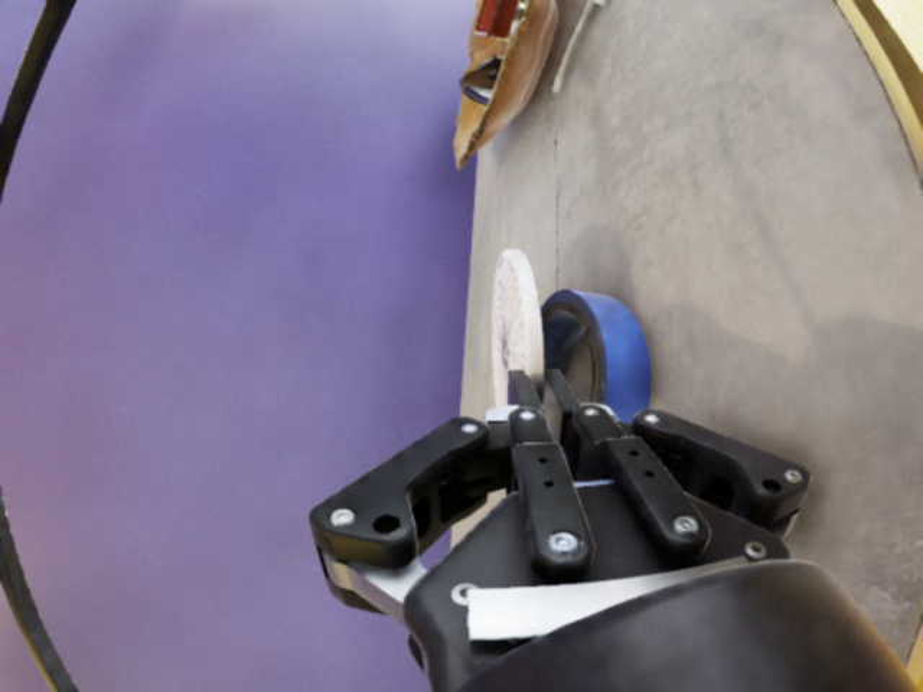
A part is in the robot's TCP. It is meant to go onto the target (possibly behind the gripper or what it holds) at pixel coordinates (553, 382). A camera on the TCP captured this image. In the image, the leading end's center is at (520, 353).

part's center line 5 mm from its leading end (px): (510, 354)
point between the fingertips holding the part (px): (532, 392)
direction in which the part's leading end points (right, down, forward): [1.00, -0.03, 0.06]
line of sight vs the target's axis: 63°
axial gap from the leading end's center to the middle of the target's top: 18 mm
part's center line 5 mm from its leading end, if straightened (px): (511, 352)
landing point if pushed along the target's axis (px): (551, 356)
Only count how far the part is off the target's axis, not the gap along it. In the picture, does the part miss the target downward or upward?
It misses upward in the picture.
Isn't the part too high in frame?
Yes
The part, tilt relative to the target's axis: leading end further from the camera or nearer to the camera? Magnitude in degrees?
nearer, 12°
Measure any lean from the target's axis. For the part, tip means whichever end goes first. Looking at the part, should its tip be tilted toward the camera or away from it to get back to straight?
away
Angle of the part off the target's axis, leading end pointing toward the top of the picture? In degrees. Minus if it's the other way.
+8
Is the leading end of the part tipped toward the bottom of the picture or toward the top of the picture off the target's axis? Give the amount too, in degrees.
up, 8°
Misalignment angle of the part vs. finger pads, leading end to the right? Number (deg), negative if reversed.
+88
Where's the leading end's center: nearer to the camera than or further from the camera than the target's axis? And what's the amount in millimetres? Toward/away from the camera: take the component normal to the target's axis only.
further, 4 mm
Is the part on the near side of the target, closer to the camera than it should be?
No
